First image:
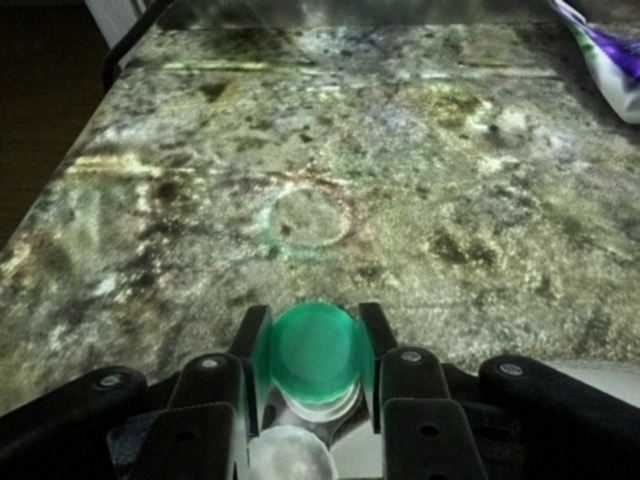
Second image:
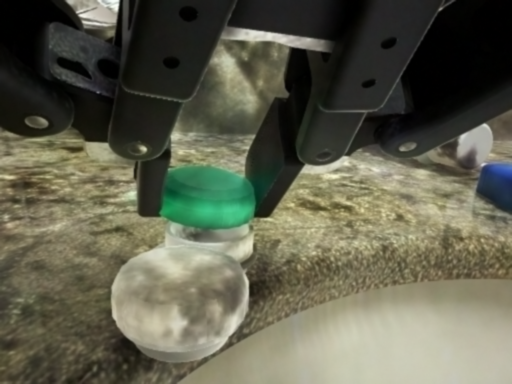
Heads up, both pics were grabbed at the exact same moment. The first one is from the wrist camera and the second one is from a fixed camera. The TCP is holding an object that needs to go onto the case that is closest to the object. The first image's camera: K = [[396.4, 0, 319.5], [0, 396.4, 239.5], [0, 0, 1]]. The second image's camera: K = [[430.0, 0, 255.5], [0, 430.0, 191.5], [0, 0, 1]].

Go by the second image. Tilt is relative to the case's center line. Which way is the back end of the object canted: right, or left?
It's canted right.
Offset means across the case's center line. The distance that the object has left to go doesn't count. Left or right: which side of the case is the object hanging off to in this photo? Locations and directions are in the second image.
left
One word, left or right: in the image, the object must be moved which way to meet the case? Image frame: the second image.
right
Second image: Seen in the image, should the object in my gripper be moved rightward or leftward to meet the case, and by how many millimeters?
Rightward, 1.8 mm
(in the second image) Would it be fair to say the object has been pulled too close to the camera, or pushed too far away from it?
pushed
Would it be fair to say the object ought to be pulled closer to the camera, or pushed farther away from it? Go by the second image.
pulled
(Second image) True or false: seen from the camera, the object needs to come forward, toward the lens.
True
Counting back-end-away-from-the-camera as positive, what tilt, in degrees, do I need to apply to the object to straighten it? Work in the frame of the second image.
3 degrees
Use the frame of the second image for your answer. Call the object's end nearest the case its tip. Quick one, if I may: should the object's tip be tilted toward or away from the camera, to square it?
Toward
